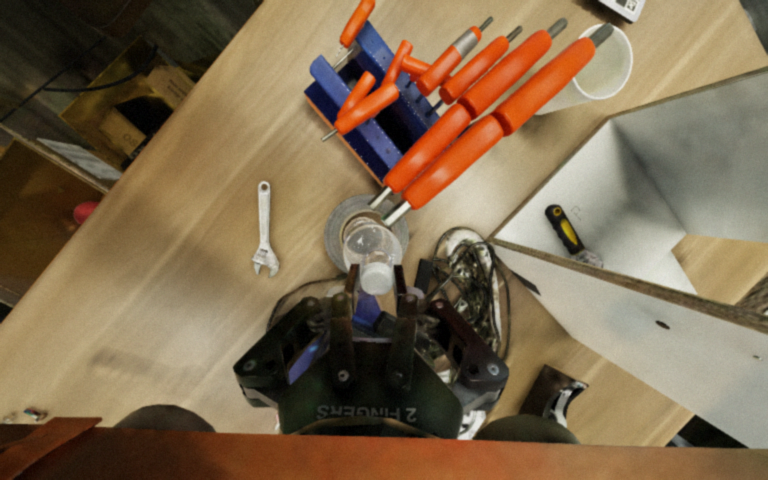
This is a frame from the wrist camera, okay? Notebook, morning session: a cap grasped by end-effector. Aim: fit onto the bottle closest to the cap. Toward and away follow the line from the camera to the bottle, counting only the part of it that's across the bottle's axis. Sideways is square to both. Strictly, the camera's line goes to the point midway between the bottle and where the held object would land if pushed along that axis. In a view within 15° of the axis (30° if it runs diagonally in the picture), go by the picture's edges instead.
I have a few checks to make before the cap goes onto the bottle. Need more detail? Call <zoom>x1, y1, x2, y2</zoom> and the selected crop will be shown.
<zoom>320, 220, 420, 320</zoom>
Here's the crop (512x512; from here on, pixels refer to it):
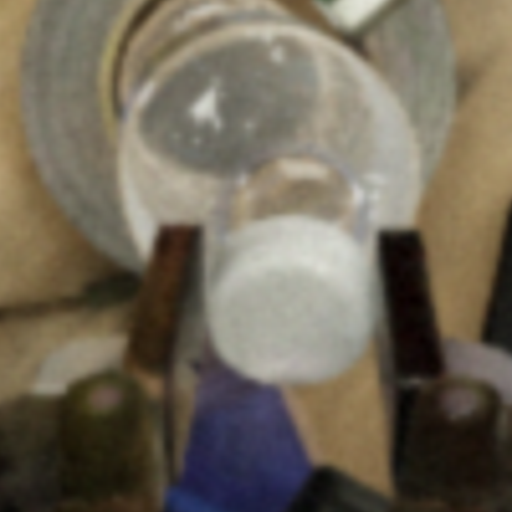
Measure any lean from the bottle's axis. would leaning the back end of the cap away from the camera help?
no
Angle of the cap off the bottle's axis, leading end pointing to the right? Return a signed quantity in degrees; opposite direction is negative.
16
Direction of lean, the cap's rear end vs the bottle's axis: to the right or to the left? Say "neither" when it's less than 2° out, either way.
left
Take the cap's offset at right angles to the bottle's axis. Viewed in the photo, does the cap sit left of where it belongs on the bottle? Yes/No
Yes
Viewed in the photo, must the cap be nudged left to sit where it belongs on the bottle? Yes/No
No
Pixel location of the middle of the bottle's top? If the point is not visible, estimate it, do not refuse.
[298, 224]
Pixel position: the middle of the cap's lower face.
[291, 281]
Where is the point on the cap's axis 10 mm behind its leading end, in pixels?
[289, 325]
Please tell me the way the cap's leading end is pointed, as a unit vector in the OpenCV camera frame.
[0.00, -0.56, 0.83]
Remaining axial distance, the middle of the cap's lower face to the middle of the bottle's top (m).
Hard to tell at this size: roughly 0.021 to 0.046 m. A closer look would settle it.
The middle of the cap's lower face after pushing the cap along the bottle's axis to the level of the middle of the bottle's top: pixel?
[274, 237]
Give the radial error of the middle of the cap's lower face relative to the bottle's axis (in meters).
0.005 m
